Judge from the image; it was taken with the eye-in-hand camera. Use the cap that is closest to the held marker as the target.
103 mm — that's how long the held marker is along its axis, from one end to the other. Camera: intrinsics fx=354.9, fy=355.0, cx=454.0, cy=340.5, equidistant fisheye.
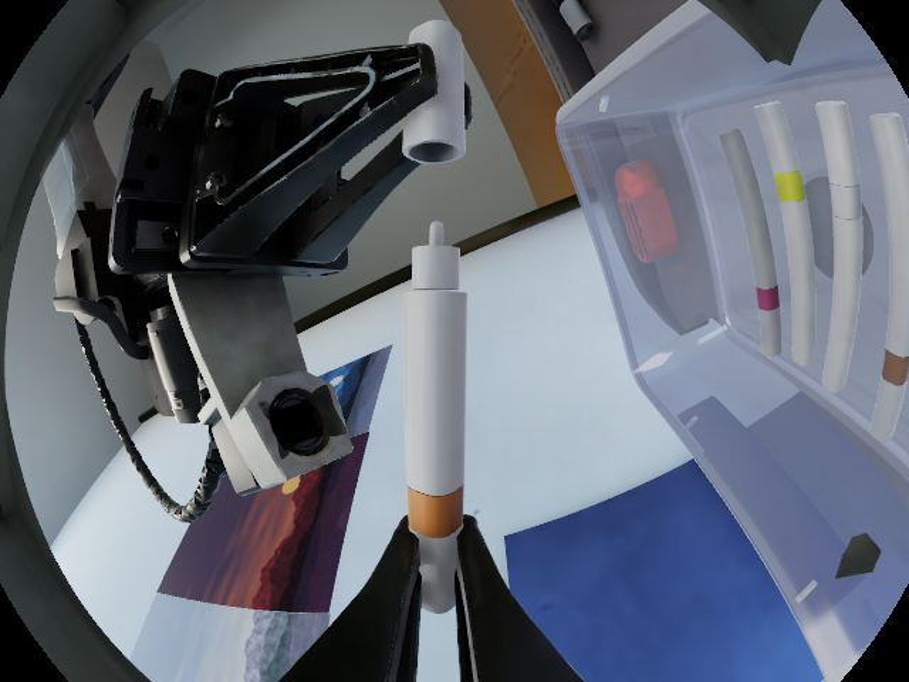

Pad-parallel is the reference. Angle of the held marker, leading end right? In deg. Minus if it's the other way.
0

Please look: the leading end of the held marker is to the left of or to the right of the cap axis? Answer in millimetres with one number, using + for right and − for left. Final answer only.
+0.6

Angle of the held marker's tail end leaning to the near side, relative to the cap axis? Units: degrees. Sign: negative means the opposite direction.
0

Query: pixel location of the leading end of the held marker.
(436, 221)

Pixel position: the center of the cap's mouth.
(434, 152)

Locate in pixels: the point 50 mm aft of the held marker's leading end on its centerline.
(435, 443)

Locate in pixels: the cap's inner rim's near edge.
(434, 142)

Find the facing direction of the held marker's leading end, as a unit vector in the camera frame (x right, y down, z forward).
[0.01, -0.99, -0.10]

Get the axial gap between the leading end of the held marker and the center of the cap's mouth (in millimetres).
15.5 mm

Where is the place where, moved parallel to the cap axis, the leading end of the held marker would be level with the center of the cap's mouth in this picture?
(436, 157)
